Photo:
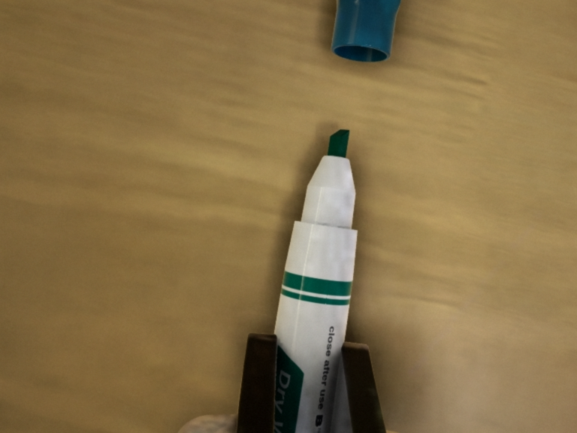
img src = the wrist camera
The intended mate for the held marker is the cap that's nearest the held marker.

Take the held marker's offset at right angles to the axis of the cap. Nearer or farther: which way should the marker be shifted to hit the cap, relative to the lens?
Nearer

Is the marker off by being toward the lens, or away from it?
Away from the lens, 2.1 mm.

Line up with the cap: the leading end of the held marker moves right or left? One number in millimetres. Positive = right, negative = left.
1.7

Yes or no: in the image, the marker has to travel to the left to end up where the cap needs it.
No

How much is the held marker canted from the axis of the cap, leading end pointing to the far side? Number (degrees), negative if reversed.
1
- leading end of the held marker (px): (342, 128)
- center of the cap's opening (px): (360, 53)
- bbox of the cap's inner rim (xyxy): [334, 45, 386, 61]
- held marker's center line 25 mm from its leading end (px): (327, 227)
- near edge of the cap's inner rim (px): (361, 46)
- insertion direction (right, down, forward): [0.14, -0.99, -0.01]
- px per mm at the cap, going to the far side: 1.2
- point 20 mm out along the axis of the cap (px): (348, 134)
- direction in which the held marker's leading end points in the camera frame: [0.15, -0.99, 0.00]
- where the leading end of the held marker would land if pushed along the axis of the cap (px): (353, 55)
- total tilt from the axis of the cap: 1°
